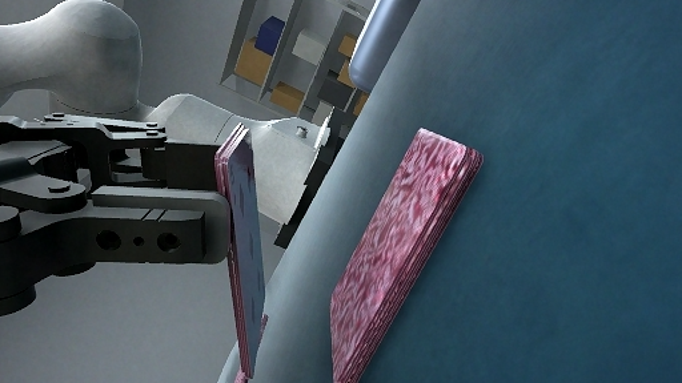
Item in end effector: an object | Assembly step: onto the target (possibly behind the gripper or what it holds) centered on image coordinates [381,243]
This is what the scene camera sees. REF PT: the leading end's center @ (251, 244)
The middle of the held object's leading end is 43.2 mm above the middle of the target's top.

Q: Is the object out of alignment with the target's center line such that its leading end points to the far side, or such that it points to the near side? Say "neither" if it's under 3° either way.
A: Near side

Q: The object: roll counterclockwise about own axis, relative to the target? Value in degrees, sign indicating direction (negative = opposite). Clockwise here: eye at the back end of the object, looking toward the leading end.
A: -3.9

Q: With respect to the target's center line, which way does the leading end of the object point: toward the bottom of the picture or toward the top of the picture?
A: Up

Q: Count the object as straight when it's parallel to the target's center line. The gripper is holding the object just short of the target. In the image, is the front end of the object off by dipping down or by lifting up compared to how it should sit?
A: up

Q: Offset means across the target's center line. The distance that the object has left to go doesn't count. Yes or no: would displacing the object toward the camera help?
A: Yes
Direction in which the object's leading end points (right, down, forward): [1.00, -0.04, 0.09]
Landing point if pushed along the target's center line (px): (346, 284)
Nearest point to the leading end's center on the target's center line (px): (273, 196)
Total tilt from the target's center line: 27.0°
